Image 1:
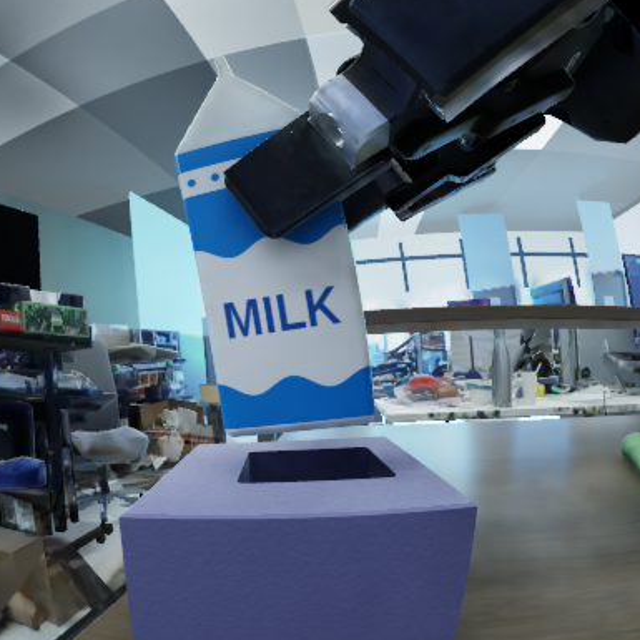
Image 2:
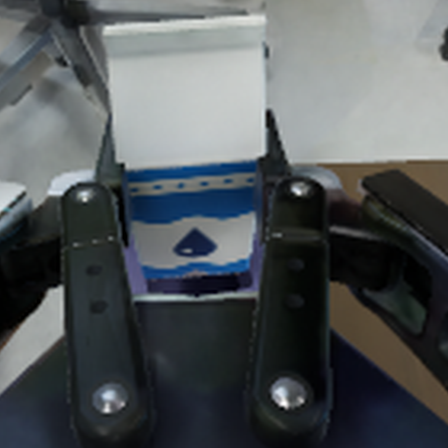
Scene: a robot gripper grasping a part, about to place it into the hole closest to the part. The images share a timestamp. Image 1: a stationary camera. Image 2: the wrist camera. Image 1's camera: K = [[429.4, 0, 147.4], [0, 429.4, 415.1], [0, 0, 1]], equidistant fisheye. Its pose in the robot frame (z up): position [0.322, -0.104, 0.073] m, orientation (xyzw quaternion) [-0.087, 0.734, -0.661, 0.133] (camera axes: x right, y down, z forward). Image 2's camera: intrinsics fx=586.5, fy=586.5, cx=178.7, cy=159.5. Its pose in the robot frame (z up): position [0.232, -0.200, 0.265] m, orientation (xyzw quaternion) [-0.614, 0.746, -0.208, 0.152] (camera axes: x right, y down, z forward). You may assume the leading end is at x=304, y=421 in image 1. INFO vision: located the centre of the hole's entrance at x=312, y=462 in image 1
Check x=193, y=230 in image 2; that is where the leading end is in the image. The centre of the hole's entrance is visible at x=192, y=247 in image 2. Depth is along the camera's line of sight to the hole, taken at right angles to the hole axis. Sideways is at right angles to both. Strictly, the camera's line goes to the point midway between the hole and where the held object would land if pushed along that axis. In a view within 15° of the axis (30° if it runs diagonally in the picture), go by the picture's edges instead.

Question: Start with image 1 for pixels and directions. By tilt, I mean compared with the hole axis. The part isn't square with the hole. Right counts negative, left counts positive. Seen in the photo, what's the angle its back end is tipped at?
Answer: 4°
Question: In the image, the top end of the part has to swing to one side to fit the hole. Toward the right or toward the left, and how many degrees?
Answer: Toward the right, 4°
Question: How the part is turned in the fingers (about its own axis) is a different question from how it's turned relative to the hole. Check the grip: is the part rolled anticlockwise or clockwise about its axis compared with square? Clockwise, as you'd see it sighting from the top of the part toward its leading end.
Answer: anticlockwise
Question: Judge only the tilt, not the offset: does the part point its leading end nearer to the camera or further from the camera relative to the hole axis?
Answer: further
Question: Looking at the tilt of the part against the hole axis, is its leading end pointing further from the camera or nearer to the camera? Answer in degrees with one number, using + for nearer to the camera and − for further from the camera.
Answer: -3
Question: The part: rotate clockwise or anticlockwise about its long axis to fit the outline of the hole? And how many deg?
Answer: 8 degrees anticlockwise
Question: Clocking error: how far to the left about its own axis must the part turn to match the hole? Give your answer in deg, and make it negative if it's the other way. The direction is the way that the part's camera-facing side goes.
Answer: -8
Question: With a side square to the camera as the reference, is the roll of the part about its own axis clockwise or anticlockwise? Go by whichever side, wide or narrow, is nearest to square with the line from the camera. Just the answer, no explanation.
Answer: clockwise
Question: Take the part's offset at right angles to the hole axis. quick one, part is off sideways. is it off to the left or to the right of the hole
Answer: to the left
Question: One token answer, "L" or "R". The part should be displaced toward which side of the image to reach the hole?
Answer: R
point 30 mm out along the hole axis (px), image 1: x=308, y=358
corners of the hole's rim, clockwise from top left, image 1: x=248, y=451, x=367, y=446, x=398, y=476, x=236, y=483
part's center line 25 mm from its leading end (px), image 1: x=293, y=334
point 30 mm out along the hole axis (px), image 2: x=196, y=216
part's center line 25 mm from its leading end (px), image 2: x=192, y=198
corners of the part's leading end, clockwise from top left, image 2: x=142, y=192, x=236, y=184, x=249, y=273, x=146, y=281
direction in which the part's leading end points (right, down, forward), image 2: [0.04, 0.55, 0.84]
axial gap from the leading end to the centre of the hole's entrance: 12 mm
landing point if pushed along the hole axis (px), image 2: x=192, y=242
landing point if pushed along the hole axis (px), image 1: x=306, y=462
